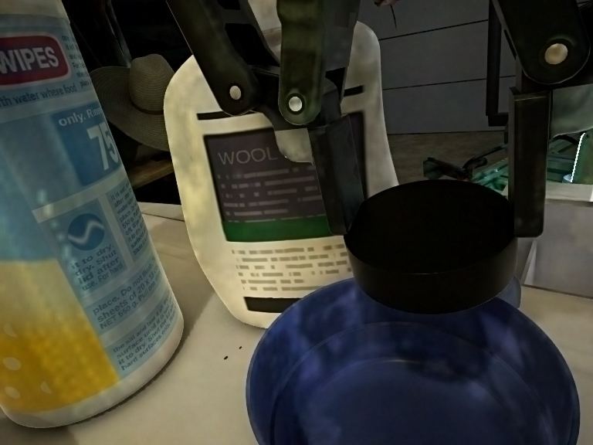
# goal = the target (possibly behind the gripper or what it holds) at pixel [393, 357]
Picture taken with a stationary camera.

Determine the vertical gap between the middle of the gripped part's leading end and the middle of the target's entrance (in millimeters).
36 mm

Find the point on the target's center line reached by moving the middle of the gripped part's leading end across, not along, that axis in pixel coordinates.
x=385, y=271

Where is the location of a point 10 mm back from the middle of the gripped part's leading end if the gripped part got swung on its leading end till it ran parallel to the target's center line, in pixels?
x=427, y=229

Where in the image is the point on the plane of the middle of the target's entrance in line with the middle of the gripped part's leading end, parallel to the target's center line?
x=431, y=343

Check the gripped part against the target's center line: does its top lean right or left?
Left

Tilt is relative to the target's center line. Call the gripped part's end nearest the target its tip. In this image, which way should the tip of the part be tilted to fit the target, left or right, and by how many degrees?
Left, 3.7 degrees

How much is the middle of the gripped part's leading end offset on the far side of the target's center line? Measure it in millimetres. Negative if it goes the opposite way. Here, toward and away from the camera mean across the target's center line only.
7

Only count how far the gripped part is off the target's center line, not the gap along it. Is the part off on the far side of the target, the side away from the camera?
Yes

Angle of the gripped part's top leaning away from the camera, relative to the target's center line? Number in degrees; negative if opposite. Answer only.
-7.3

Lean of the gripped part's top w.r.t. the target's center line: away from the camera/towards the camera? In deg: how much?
Towards, 7.3°

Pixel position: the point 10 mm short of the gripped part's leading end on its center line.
x=425, y=231

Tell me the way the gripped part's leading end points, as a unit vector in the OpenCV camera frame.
[0.27, 0.82, 0.51]

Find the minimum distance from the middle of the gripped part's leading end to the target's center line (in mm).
15 mm

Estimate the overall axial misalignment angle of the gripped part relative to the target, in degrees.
8.2°
